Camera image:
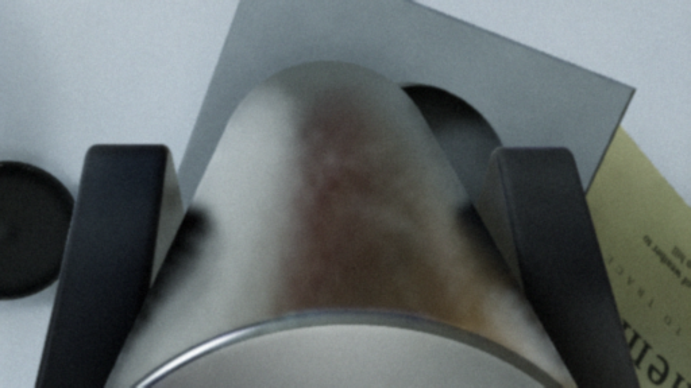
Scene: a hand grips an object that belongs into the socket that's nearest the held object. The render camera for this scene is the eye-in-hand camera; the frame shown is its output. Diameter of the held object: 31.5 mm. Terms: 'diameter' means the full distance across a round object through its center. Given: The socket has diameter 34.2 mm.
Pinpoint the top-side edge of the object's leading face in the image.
[327, 60]
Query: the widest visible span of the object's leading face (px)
216 px
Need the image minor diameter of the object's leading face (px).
205 px
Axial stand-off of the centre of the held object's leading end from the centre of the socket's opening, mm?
Unclear when looking along the axis: about 8 to 22 mm. A side view would help.
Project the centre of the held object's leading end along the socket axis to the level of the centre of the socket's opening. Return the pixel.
[346, 163]
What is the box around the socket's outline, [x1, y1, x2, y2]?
[299, 82, 512, 296]
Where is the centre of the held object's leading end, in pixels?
[327, 168]
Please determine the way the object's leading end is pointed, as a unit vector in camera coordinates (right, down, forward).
[-0.03, -0.31, 0.95]
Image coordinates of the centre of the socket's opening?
[402, 191]
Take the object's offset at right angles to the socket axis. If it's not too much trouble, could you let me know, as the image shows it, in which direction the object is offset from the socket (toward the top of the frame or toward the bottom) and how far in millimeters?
Toward the top of the frame, 4.2 mm
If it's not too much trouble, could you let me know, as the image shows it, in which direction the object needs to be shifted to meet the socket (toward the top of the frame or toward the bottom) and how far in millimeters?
Toward the bottom of the frame, 4.2 mm
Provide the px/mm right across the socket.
6.3
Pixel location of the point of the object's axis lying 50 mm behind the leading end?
[334, 332]
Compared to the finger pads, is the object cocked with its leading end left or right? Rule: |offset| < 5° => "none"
none
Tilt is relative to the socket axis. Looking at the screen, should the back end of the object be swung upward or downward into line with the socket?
upward
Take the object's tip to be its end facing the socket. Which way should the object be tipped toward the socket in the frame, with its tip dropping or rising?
dropping
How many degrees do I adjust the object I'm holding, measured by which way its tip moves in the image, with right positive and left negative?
15°
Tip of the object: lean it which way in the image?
Right
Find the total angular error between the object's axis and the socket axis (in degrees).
20°
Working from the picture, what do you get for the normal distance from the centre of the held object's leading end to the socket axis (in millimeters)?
10.1 mm
